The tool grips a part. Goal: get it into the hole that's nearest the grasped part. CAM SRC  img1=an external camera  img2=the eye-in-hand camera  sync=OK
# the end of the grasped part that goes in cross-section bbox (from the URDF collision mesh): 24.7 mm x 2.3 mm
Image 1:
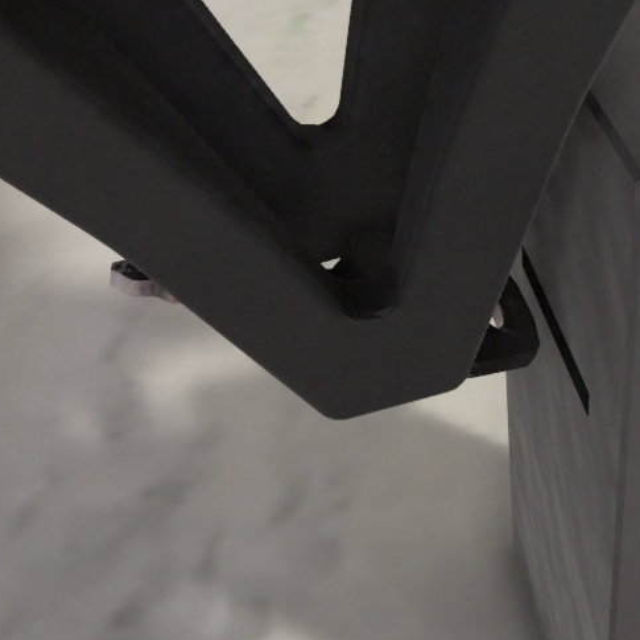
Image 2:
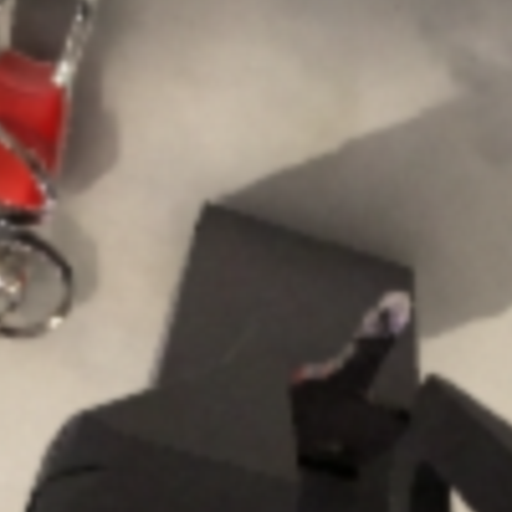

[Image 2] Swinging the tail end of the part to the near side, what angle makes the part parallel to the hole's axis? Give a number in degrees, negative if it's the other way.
-21
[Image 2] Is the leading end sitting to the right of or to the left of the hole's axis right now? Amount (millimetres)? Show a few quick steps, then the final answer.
Leading end at (303, 449), hole at (283, 453)
Gap along the axis ≈ 2.4 mm
Pushed straight in, it lands at (298, 459)
Its miss has a component of 17.1 px right
Scale that way ≈ 6.26 px/mm
Offset = 17.1 / 6.26 = 2.7 mm
=> right, 2.7 mm
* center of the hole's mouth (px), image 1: (552, 323)
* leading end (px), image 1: (524, 309)
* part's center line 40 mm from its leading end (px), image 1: (166, 277)
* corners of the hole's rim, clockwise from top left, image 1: (521, 241), (589, 393), (588, 418), (522, 265)
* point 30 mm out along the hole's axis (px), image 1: (283, 375)
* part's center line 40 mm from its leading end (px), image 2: (387, 323)
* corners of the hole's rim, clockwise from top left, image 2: (206, 423), (359, 467), (359, 482), (203, 437)
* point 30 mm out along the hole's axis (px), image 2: (347, 311)
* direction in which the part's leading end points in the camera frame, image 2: [-0.31, 0.69, 0.66]
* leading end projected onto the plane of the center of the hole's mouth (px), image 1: (545, 305)
